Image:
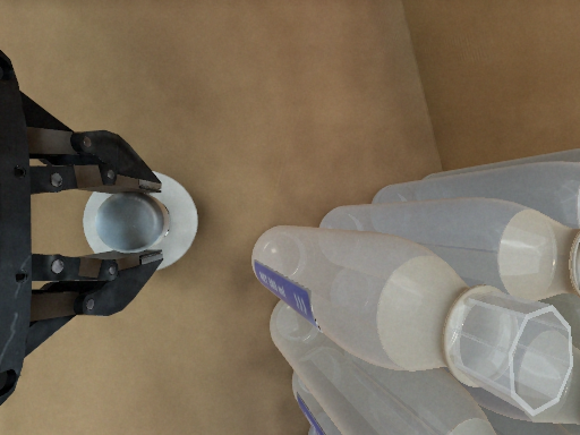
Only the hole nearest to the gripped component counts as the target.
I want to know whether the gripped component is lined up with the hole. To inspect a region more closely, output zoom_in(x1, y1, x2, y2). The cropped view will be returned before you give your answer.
zoom_in(80, 150, 200, 270)
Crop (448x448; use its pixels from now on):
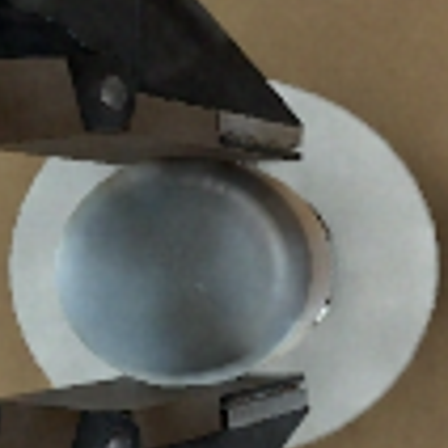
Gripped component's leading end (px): (216, 268)
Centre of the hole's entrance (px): (237, 267)
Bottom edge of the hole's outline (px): (237, 360)
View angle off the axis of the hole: 6°
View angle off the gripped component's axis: 14°
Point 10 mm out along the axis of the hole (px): (231, 268)
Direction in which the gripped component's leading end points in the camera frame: [-0.25, 0.00, 0.97]
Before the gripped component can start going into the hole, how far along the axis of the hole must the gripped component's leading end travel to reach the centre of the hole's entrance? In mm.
Hard to tell from nearly end-on: about 20 to 43 mm. A side view would settle it.
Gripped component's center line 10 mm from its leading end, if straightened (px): (207, 269)
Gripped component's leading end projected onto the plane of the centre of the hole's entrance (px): (242, 266)
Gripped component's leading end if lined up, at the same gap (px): (210, 270)
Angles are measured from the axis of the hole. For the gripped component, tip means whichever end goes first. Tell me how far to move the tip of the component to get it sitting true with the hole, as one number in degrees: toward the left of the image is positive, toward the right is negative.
7°
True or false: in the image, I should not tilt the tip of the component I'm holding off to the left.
False
